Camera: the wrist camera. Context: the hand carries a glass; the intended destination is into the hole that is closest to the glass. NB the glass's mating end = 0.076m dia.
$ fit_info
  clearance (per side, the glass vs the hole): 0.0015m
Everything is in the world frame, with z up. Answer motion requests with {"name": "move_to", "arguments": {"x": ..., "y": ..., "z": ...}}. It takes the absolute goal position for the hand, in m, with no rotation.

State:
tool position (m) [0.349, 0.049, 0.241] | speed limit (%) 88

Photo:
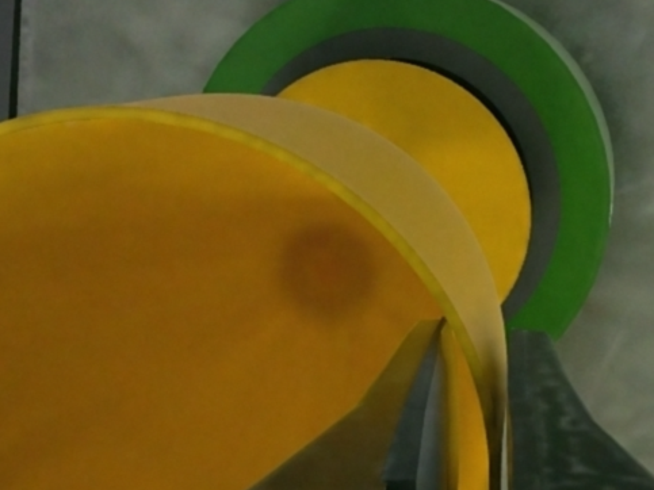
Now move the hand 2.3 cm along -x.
{"name": "move_to", "arguments": {"x": 0.326, "y": 0.049, "z": 0.241}}
